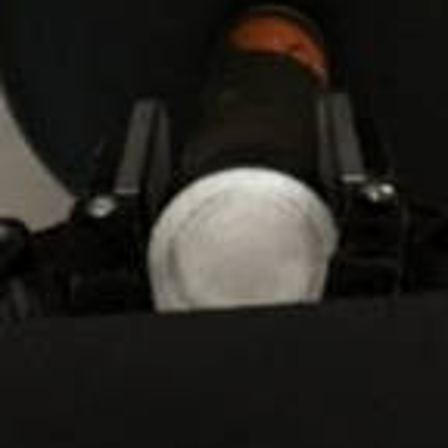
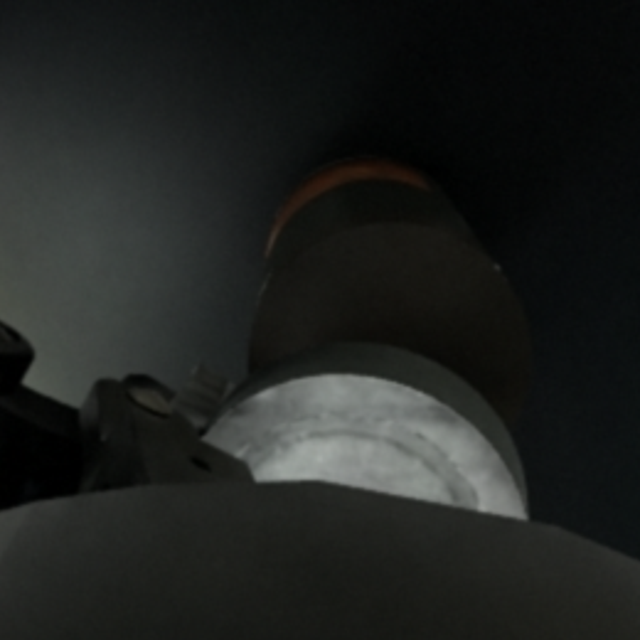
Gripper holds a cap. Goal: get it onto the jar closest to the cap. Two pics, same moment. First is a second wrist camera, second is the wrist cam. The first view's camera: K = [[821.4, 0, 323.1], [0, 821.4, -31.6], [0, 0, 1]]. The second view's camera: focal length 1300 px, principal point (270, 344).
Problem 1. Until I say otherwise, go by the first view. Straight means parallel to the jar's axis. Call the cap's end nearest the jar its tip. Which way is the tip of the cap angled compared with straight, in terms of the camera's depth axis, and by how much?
Away from the camera, 5.5°
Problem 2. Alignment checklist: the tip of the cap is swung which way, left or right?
left
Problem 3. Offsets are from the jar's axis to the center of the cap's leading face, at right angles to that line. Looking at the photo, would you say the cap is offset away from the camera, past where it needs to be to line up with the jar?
No
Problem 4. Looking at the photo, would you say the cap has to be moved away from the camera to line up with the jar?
Yes
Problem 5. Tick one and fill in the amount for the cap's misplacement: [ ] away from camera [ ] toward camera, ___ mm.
Toward camera, 10 mm
